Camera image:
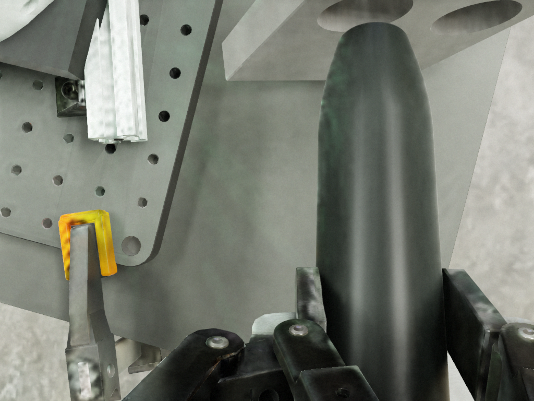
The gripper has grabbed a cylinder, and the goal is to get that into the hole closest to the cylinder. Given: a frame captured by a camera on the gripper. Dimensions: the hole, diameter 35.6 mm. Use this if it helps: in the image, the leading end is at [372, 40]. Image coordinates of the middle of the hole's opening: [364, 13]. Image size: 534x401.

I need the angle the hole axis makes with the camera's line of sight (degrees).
69 degrees
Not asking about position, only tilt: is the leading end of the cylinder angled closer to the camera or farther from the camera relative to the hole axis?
farther
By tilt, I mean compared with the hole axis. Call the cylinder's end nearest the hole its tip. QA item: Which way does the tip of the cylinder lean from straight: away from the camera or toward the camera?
The tip leans 16° away from the camera.
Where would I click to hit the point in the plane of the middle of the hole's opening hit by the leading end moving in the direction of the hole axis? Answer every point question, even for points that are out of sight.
[368, 7]
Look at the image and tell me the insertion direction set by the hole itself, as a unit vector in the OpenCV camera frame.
[-0.11, -0.99, 0.05]
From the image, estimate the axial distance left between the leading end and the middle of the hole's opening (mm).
12.2 mm
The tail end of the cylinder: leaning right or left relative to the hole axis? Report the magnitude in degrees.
left, 5 degrees
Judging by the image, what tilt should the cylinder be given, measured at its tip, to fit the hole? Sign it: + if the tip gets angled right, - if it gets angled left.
-5°
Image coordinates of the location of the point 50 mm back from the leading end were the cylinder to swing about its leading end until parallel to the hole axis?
[389, 176]
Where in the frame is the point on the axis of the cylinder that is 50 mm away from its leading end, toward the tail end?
[375, 168]
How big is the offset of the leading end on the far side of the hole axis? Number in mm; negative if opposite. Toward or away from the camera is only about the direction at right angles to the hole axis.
-4.9
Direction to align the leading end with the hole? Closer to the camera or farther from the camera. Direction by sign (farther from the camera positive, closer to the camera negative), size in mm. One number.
4.9
